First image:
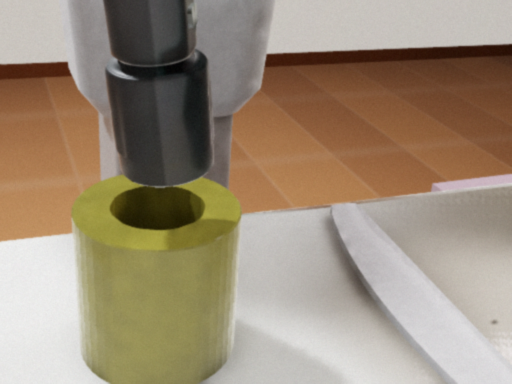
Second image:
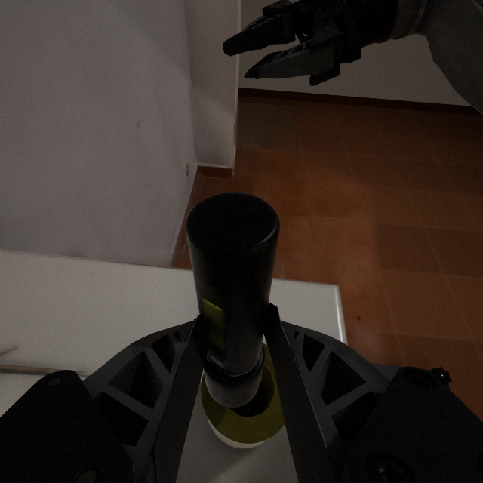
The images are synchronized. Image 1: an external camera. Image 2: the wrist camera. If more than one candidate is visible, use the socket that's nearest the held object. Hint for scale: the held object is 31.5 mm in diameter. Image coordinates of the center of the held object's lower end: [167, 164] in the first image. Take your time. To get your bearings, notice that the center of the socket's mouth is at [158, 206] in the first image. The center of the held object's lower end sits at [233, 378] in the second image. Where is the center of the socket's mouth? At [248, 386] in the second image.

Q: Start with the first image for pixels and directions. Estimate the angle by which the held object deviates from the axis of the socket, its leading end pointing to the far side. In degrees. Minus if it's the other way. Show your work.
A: If it were straight, the held object would be seen about 65° from end-on
It's seen about 62° from end-on
Its tail end leans 65 - 62 = 3° to the near side, so its leading end points to the far side
So: 3
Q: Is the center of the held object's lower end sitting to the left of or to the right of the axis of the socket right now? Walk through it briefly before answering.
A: Leading end at [167, 164], socket at [158, 206]
Gap along the axis ≈ 20.5 mm
Pushed straight in, it lands at [167, 219]
Its miss has a component of 9.3 px right
Scale that way ≈ 2.92 px/mm
Offset = 9.3 / 2.92 = 3.2 mm
So: Right
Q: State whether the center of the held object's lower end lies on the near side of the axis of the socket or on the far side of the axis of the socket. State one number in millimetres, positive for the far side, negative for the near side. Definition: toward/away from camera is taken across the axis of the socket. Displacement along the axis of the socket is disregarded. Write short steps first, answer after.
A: The first image: leading end at [167, 164], socket at [158, 206]
The second image: leading end at [233, 378], socket at [248, 386]
Let g be the gap along the axis, d the offset away from the first image's camera, and s the offset to the right in the first image
s ≈ 3.2 mm
In the first image it looks 13.6 mm out along the axis: 0.88 g + 0.47 d = 13.6
In the second image it looks -9.3 mm across the axis (right is positive): 1.0 d = -9.3
Solving: g = 20.4 mm, d = -9.3 mm
So: -9.3
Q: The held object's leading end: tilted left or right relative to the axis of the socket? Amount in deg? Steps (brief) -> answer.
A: Leading end at [167, 164]
30 mm back along its center line: [158, 77]
If it were straight, that would be at [168, 75]
The difference has a component of 10.1 px left
At about 3.3 px/mm, that's 10.1 / 3.3 = 3.1 mm
Its tail end leans asin(3.1 / 30) = 6° that way, so its leading end points right
So: 6 deg right
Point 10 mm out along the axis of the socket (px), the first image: [158, 180]
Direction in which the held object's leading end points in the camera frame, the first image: [0.03, 0.86, 0.51]
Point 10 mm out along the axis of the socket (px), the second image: [249, 382]
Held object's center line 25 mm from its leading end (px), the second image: [233, 360]
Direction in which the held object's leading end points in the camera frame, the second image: [-0.02, 0.71, 0.70]
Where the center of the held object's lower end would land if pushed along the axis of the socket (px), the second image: [232, 386]
